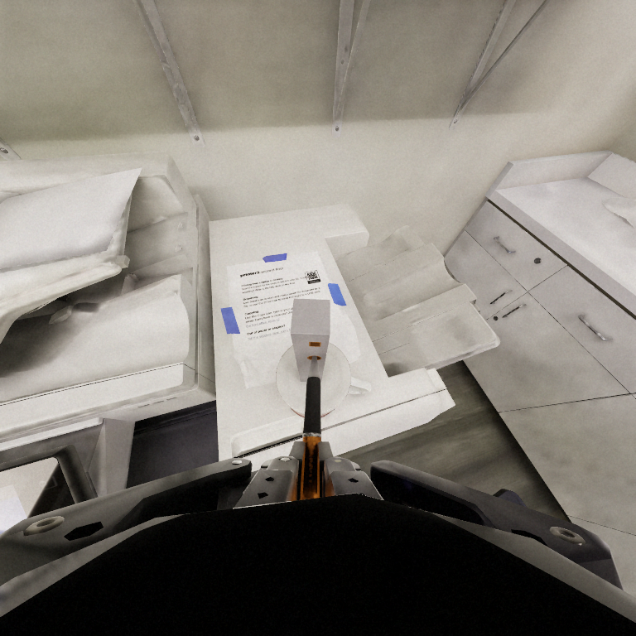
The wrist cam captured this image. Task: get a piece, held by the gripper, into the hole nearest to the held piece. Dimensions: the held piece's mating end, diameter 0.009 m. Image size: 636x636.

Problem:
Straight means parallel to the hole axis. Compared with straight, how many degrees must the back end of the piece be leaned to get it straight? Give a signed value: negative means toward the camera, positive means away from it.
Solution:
+7°
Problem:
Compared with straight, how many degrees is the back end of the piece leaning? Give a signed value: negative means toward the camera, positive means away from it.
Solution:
-7°
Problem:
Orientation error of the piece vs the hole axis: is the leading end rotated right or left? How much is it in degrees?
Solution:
0°
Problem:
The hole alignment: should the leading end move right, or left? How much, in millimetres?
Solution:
0.0 mm
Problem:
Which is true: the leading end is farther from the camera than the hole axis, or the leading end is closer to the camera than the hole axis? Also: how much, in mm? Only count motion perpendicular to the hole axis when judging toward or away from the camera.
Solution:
Unclear from this view: probably between 13.0 mm closer and 2.0 mm closer. A closer look or another angle would help.
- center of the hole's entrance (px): [314, 358]
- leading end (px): [314, 356]
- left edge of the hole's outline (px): [308, 357]
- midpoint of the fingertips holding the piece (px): [311, 461]
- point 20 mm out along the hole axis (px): [313, 383]
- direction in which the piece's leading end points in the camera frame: [0.02, -0.80, 0.60]
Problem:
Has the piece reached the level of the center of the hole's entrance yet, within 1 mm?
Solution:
yes
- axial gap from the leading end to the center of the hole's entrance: 0.3 mm
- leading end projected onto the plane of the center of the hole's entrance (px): [314, 356]
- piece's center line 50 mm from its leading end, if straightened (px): [312, 427]
